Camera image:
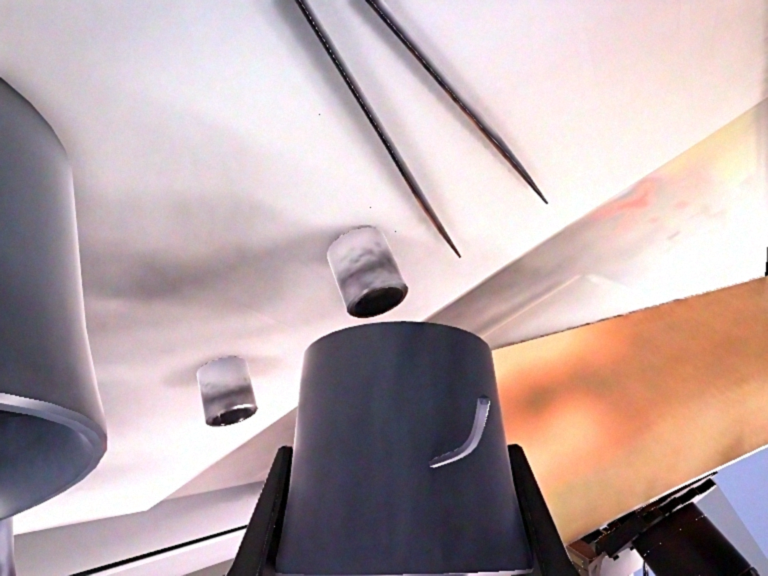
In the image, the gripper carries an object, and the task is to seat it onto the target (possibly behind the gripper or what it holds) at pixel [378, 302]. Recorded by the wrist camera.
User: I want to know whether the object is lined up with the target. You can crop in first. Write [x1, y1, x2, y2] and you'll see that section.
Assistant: [190, 126, 640, 576]
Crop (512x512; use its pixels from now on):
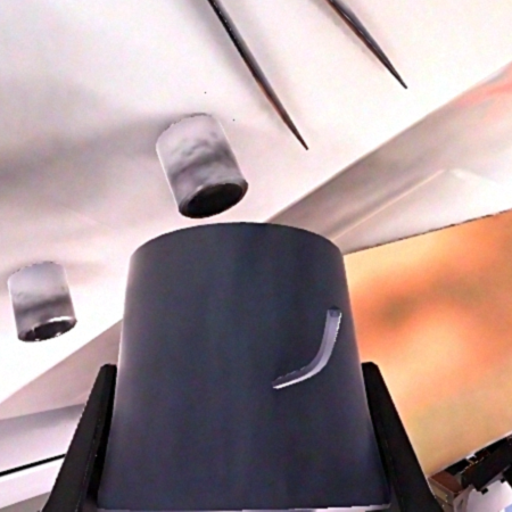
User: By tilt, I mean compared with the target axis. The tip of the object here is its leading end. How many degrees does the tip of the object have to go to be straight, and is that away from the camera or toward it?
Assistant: 5°, toward the camera
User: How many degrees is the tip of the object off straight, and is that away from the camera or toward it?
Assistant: 5°, away from the camera
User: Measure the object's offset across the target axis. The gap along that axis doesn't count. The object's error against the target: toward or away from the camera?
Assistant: Away
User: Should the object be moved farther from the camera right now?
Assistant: No
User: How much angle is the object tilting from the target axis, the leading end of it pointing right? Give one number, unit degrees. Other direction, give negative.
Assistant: +19
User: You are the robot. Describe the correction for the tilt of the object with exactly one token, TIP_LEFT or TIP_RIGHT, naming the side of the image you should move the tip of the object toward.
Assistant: TIP_LEFT
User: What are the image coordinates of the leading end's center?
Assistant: (235, 268)
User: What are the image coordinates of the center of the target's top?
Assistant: (214, 200)
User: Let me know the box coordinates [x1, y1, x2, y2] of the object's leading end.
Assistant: [128, 221, 343, 300]
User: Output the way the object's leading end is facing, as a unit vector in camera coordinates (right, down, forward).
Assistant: [-0.02, -0.87, 0.50]
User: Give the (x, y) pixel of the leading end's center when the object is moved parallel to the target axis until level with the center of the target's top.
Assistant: (216, 219)
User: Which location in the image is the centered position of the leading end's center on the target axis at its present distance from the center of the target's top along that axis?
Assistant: (235, 251)
